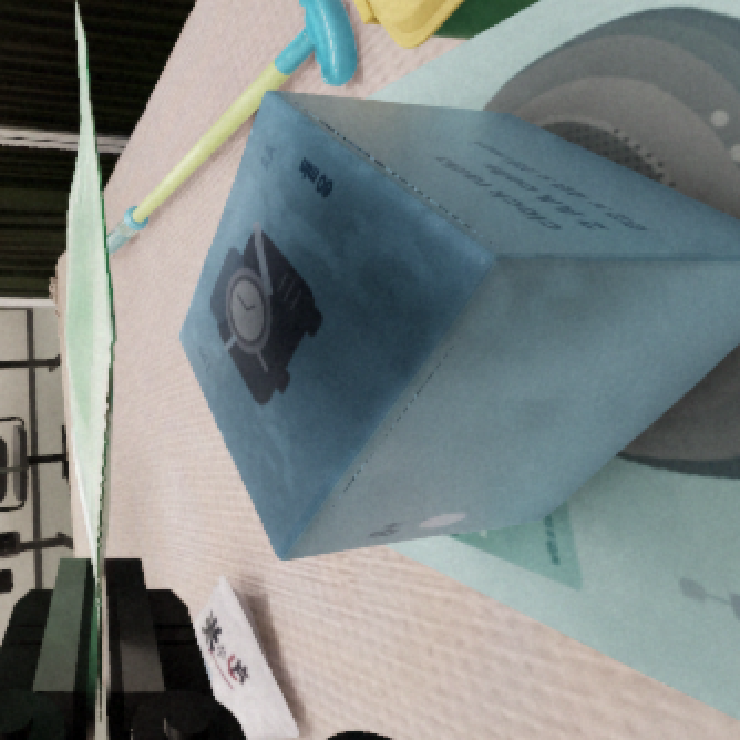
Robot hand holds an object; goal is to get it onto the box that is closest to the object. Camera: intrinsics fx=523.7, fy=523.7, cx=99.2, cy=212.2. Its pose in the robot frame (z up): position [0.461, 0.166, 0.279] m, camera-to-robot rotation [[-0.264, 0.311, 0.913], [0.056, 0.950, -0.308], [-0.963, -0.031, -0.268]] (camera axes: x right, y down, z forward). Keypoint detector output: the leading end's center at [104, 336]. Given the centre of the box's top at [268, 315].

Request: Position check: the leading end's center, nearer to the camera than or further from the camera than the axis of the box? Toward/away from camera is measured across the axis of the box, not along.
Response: Nearer

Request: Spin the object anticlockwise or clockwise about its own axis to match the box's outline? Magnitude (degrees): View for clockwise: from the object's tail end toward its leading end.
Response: 1 degree anticlockwise

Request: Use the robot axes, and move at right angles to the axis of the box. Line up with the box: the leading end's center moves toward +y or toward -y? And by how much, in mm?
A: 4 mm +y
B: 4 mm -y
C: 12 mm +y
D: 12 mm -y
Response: B

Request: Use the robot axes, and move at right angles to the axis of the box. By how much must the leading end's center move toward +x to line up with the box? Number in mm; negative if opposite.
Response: 7

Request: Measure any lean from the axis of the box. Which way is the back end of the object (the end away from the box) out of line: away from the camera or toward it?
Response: Away from the camera

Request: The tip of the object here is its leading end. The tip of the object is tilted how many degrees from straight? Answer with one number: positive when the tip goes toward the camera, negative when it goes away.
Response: +14°

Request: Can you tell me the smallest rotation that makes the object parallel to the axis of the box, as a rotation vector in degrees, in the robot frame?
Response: [-1, -14, 0]

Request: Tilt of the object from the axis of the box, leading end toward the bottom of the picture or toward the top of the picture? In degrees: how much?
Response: 0 degrees

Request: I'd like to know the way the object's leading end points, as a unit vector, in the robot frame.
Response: [-0.24, 0.02, -0.97]

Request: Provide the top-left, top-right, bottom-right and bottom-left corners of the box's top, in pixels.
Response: [262, 85], [494, 263], [275, 566], [175, 337]

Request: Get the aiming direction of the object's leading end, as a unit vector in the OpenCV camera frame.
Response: [1.00, -0.02, 0.04]

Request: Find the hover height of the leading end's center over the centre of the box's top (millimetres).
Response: 42

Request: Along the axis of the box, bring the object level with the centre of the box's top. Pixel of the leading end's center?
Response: [290, 330]

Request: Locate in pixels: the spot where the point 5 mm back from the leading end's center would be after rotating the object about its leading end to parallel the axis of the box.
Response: [79, 337]

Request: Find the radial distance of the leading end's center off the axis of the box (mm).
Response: 8
